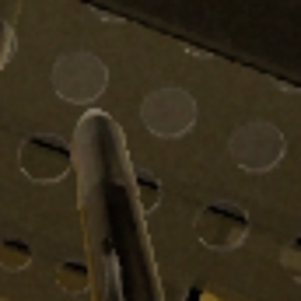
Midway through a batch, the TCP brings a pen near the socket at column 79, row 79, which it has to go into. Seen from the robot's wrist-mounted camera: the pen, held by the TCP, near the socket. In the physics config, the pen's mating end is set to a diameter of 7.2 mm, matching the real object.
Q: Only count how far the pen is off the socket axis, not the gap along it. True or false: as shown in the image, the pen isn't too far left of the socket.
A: True
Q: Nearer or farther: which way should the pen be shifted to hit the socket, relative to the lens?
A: Nearer
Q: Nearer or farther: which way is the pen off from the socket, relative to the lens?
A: Farther
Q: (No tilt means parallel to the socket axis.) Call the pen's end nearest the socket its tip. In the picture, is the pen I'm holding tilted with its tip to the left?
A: Yes
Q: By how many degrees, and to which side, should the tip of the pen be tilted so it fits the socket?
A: 2° to the right
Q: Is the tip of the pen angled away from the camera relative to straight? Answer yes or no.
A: yes
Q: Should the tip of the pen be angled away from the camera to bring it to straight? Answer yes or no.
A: no
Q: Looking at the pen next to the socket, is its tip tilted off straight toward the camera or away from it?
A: Its tip is tilted off away from the camera.
